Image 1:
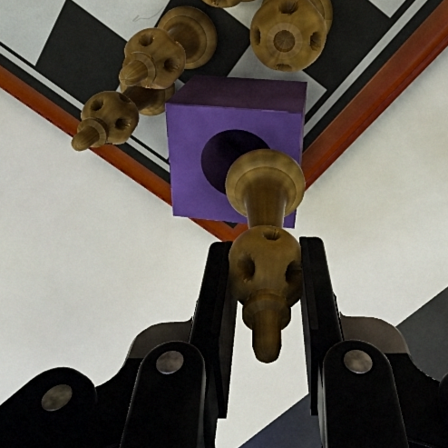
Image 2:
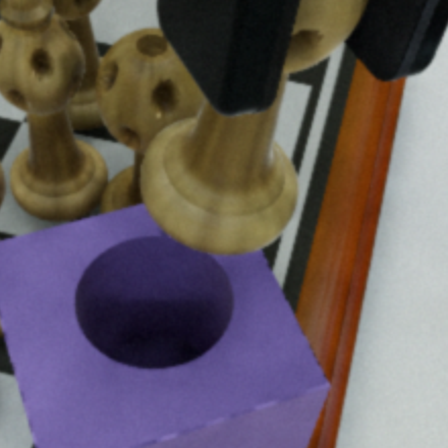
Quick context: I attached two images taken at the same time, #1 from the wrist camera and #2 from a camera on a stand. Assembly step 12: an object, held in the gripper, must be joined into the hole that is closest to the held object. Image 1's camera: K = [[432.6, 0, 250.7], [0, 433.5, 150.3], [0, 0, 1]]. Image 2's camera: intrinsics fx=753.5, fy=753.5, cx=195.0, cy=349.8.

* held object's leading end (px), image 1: (265, 181)
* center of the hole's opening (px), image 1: (237, 164)
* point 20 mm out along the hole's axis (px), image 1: (227, 189)
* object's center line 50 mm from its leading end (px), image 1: (266, 291)
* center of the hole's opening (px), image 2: (154, 299)
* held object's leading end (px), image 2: (216, 195)
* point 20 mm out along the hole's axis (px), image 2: (151, 232)
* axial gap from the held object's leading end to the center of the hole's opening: 19 mm
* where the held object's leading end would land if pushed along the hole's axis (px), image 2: (211, 262)
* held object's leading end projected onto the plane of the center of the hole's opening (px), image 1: (271, 157)
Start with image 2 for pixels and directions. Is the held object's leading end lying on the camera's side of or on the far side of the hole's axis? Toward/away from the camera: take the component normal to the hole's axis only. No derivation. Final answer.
far side
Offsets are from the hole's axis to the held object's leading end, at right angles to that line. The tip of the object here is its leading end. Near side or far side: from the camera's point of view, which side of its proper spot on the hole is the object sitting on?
Far side
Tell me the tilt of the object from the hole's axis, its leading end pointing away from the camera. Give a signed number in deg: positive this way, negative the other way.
1
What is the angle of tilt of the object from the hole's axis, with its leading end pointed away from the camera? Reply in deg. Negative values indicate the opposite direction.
1
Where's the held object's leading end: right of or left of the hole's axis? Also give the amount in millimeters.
right, 11 mm
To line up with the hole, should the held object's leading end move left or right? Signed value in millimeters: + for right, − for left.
-11
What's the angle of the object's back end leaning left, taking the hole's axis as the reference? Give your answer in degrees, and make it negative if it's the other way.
-9
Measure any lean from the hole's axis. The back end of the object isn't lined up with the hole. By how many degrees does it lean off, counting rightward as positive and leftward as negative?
+9°
